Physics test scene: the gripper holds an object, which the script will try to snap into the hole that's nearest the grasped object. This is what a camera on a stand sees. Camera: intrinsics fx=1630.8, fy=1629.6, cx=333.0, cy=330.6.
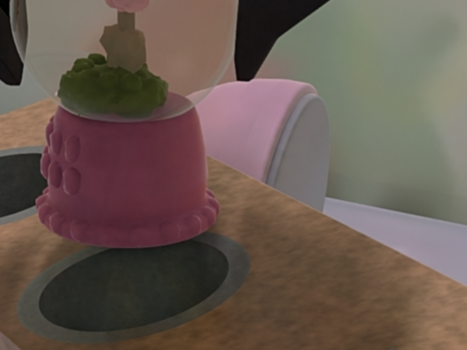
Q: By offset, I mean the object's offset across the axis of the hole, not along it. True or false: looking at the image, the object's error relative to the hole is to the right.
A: True
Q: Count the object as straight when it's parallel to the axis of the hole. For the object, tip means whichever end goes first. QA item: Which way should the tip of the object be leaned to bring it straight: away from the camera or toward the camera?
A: The tip should be leaned 2.5° away from the camera.
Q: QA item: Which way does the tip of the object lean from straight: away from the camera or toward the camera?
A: The tip leans 2.5° toward the camera.
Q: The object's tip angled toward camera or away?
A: toward
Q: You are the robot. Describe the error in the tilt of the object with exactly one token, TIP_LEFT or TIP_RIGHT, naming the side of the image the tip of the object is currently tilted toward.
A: TIP_LEFT
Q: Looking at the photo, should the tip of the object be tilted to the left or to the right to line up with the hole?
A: To the right.
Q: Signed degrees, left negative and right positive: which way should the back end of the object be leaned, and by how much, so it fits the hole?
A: -12.5°
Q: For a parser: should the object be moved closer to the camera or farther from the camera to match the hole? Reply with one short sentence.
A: It should be moved closer to the camera.
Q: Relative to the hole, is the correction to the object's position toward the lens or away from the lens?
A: Toward the lens
